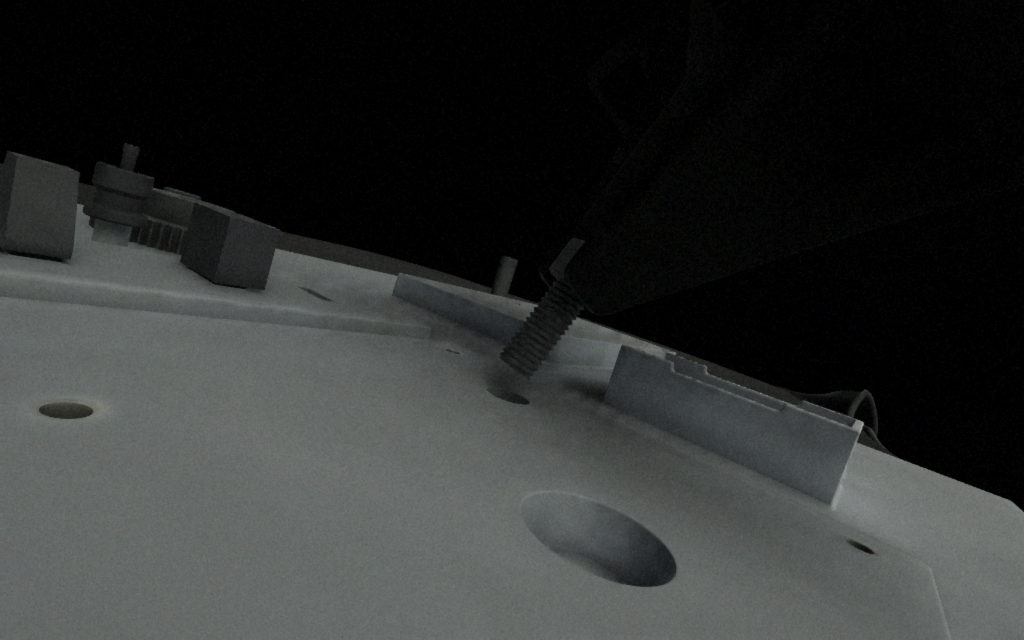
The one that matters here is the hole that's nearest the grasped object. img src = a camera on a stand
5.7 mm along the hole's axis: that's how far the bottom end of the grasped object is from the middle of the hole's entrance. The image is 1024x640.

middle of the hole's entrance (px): (508, 395)
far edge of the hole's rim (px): (509, 390)
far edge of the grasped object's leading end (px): (513, 366)
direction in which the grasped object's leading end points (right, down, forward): [-0.60, 0.80, -0.01]
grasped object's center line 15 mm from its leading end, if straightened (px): (536, 296)
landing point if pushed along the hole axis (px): (505, 394)
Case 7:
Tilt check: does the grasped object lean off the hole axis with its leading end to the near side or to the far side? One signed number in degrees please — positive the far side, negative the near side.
-6.8
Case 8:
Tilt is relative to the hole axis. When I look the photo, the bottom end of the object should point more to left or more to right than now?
right
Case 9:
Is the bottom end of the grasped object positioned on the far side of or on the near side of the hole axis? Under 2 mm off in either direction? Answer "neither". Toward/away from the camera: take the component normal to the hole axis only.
neither
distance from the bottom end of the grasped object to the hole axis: 0.5 mm
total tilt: 20.6°
